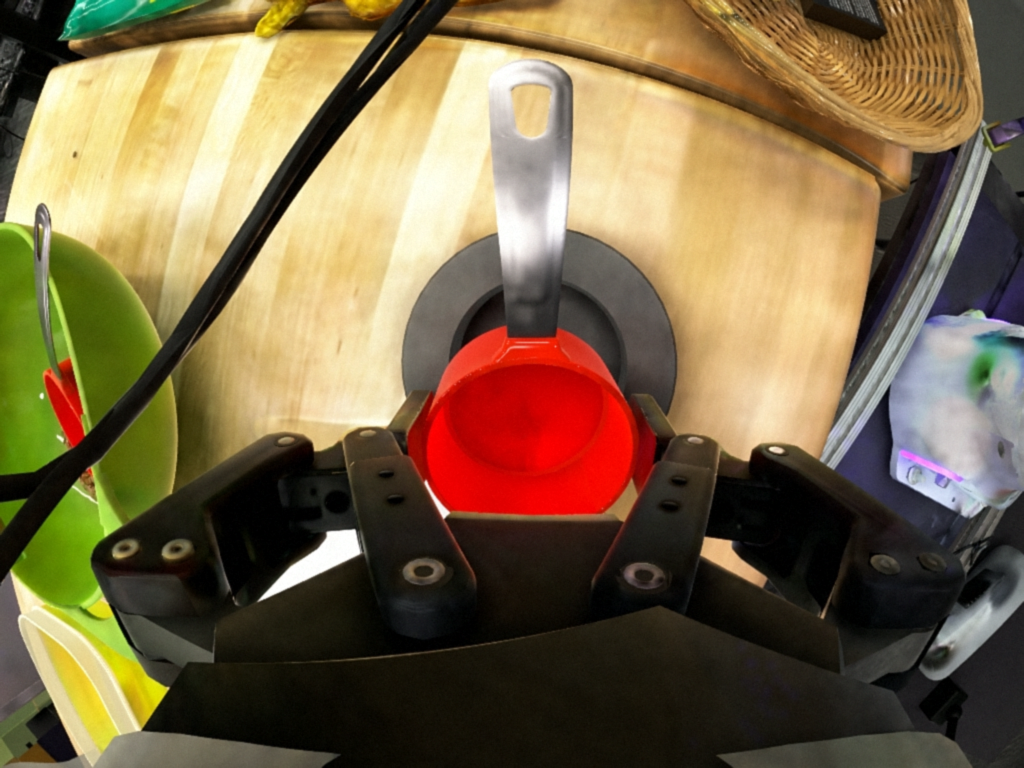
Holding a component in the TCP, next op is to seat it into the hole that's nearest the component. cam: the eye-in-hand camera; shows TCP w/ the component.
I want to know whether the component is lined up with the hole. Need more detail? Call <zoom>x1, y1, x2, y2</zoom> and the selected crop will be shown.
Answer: <zoom>340, 150, 750, 560</zoom>
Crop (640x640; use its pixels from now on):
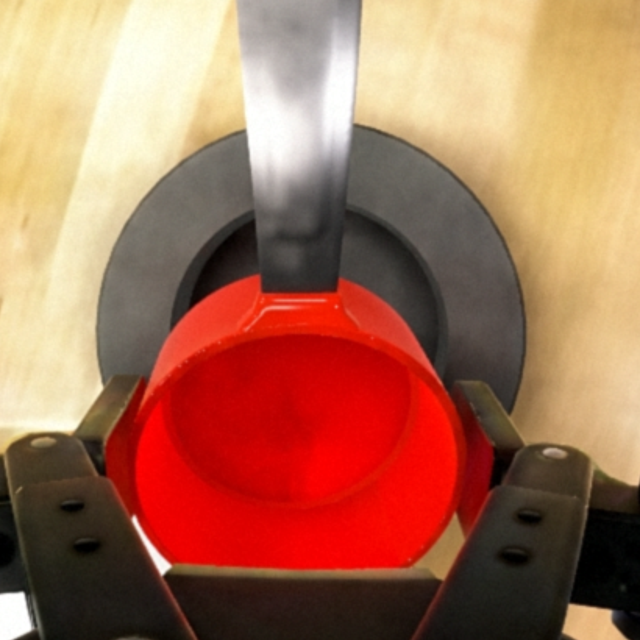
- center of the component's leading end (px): (290, 400)
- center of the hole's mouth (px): (307, 339)
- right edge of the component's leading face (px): (426, 395)
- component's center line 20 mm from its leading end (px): (294, 449)
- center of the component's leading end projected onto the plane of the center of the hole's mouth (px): (294, 391)
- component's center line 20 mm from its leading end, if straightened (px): (282, 419)
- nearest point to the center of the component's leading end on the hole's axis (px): (304, 344)
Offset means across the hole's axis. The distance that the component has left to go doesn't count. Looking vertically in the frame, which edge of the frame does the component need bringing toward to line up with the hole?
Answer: The top edge
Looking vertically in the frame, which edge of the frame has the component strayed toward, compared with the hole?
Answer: The bottom edge
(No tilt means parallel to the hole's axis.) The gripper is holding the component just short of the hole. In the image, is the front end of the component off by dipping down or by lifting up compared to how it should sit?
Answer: up
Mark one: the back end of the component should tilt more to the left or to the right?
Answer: left
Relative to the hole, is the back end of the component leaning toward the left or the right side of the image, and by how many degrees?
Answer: Toward the right side, 7 degrees
